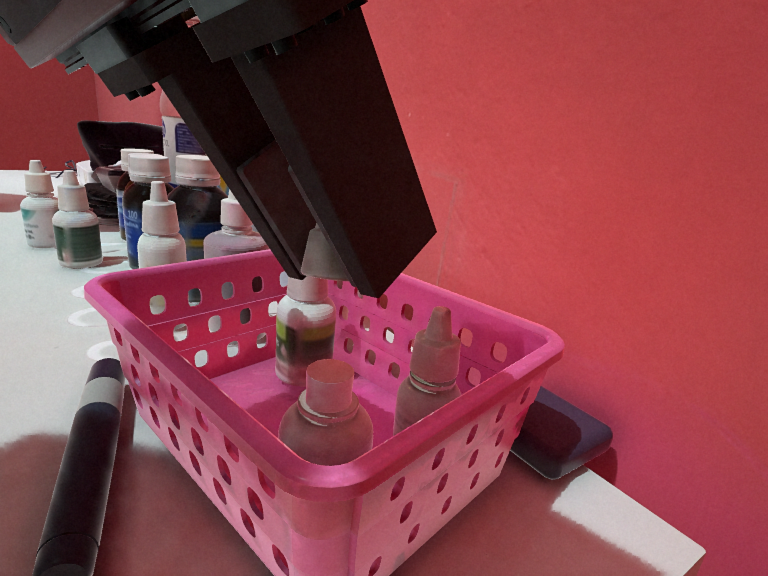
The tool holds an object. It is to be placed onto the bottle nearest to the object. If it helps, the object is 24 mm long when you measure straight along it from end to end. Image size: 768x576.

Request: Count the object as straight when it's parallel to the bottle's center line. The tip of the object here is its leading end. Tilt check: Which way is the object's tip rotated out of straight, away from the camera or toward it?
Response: The tip is rotated 13.1° toward the camera.
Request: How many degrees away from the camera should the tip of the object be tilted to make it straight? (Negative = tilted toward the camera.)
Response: 13.1°
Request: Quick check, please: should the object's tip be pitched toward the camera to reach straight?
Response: No
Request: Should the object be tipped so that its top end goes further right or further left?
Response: left
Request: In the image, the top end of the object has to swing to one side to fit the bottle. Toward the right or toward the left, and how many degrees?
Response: Toward the left, 2.7°
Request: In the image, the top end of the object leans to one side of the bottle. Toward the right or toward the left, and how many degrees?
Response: Toward the right, 2.7°
